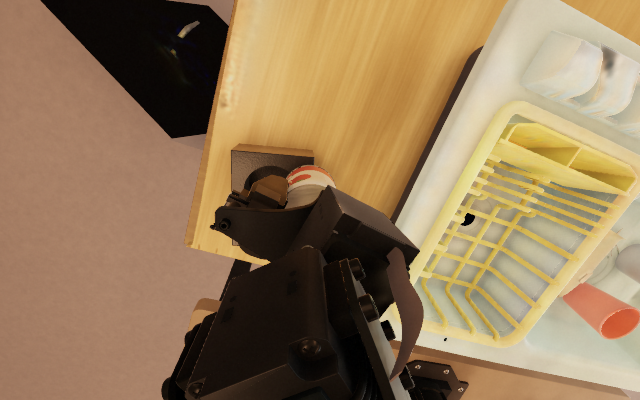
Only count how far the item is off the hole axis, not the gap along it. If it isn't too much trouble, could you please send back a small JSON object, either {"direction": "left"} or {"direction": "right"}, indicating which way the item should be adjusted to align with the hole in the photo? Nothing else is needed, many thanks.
{"direction": "left"}

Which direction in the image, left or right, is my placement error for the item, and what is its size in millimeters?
Right, 32.5 mm

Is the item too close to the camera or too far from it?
Too close

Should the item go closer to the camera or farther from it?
Farther

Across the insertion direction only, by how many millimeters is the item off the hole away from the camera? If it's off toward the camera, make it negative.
-5.3 mm
